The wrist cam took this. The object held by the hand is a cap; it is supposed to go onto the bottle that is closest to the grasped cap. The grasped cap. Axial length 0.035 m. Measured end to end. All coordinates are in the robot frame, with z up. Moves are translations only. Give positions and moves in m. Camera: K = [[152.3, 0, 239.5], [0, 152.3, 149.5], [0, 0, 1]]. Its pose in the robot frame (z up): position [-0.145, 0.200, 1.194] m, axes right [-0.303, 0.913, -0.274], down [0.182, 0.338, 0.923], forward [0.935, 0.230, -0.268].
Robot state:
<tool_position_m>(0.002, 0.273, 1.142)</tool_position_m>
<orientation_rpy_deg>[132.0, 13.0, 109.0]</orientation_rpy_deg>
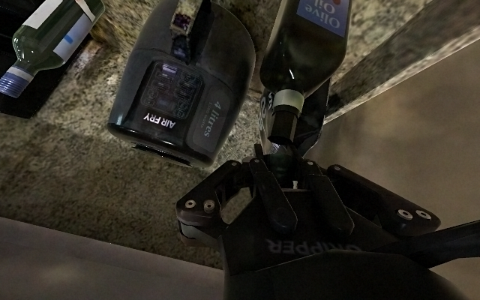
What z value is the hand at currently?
1.142 m
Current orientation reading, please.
[132.0, 13.0, 109.0]
